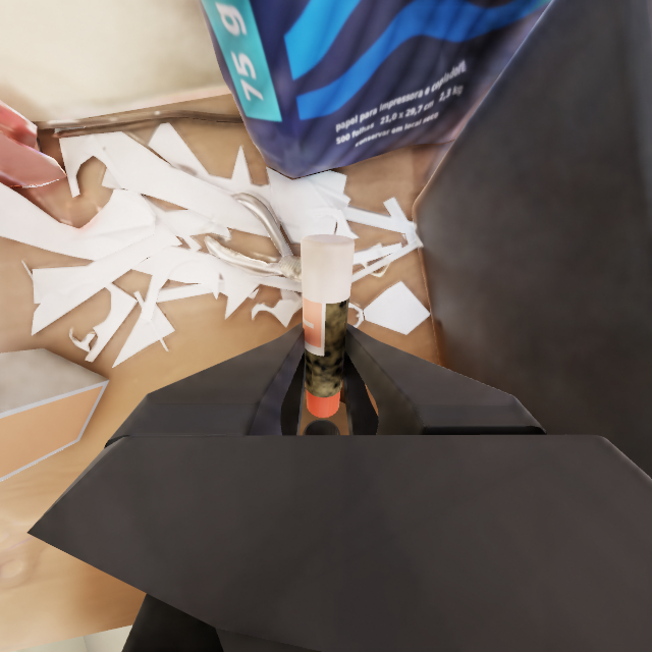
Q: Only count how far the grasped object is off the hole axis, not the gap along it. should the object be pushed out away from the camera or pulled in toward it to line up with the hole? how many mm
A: pushed out away from the camera, 2.3 mm
